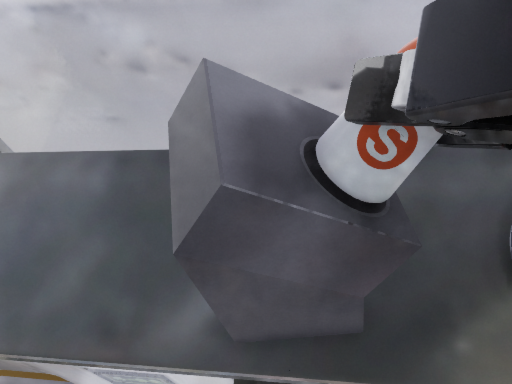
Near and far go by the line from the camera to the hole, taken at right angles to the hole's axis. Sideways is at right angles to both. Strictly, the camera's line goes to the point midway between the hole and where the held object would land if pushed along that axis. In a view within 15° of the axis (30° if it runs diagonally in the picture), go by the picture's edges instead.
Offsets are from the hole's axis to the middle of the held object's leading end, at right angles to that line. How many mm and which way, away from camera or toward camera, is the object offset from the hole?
1.6 mm away from the camera.
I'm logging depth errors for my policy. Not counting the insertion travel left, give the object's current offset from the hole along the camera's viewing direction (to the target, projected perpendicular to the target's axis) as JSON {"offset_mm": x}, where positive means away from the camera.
{"offset_mm": 1.6}
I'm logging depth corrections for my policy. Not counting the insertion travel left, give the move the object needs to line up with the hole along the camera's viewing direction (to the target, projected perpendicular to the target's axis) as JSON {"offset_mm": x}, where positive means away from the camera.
{"offset_mm": -1.6}
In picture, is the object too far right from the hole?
Yes
